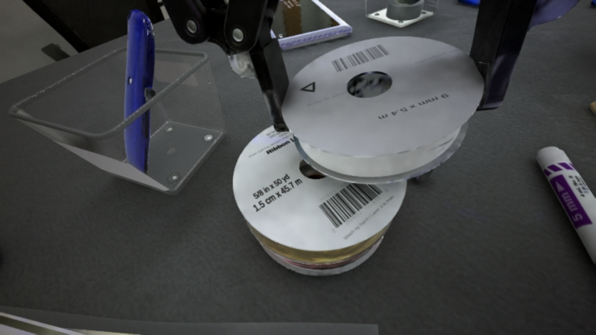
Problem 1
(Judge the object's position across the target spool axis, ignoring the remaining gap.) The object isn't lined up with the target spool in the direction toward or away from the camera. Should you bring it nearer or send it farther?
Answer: Nearer

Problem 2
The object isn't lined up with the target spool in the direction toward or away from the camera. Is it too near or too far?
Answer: Too far

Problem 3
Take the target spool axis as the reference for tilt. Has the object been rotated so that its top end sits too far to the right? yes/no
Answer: no

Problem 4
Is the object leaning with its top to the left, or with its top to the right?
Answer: Top to the left

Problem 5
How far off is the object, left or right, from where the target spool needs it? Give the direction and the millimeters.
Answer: 27.2 mm right

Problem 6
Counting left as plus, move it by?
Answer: 27.2 mm

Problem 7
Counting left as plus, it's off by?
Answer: -27.2 mm

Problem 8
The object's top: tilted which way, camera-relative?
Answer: Toward the camera.

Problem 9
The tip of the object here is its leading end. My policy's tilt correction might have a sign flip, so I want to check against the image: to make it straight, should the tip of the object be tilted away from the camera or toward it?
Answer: The tip should be tilted toward the camera.

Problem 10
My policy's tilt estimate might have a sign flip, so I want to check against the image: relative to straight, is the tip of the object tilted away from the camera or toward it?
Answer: The tip is tilted away from the camera.
